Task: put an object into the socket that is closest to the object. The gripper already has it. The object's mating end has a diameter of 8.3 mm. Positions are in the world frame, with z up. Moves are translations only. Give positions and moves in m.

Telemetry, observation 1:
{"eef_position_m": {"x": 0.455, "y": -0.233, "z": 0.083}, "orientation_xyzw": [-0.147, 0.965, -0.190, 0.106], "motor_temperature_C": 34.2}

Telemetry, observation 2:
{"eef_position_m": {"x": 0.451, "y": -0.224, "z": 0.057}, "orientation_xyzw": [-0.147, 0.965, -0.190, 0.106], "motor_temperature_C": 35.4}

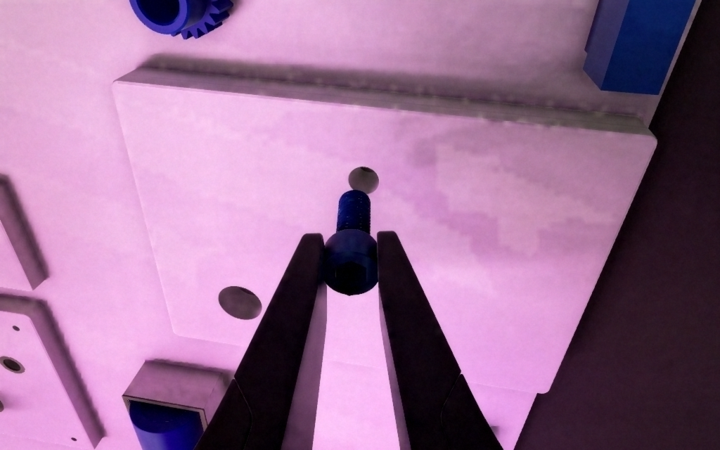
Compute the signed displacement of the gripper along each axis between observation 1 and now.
{"x": -0.004, "y": 0.009, "z": -0.026}
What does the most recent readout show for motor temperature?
35.4 C
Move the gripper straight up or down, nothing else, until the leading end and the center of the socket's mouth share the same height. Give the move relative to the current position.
{"x": 0.000, "y": 0.000, "z": -0.017}
